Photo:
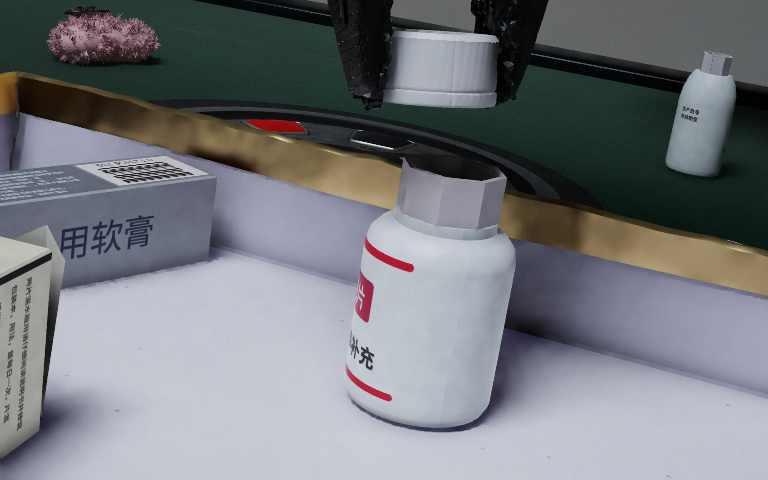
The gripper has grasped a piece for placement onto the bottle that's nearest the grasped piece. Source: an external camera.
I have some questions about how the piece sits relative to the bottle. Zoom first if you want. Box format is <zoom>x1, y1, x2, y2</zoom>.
<zoom>290, 0, 560, 270</zoom>
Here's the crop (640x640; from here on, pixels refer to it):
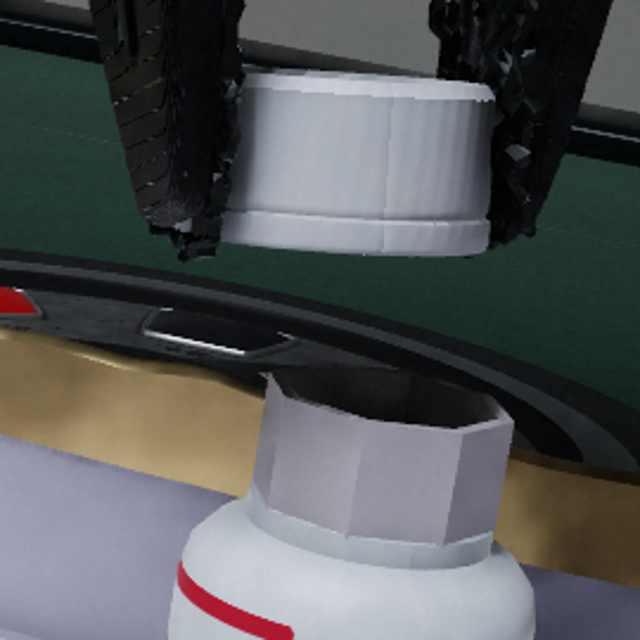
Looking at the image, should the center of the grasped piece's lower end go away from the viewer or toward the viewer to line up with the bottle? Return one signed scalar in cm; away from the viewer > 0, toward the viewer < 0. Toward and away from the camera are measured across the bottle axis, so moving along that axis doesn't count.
0.5
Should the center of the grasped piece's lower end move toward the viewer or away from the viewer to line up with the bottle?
Away
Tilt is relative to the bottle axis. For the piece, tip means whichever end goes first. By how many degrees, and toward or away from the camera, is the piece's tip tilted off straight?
6.1 degrees, toward the camera.
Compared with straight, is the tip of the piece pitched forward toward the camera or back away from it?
The tip is pitched forward toward the camera.
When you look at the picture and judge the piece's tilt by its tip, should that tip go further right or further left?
The tip should go further left.
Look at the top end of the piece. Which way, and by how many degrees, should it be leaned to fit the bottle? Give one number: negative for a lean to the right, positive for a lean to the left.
-5.4°
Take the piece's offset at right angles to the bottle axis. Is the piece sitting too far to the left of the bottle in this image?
Yes
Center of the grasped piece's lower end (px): (329, 239)
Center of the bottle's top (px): (390, 396)
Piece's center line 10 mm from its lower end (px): (337, 132)
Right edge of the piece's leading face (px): (488, 250)
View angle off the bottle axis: 76.4°
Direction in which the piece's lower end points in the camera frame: [-0.06, 0.98, 0.19]
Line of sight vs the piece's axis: 85.4°
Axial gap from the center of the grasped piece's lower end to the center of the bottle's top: 1.5 cm
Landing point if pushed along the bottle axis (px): (304, 393)
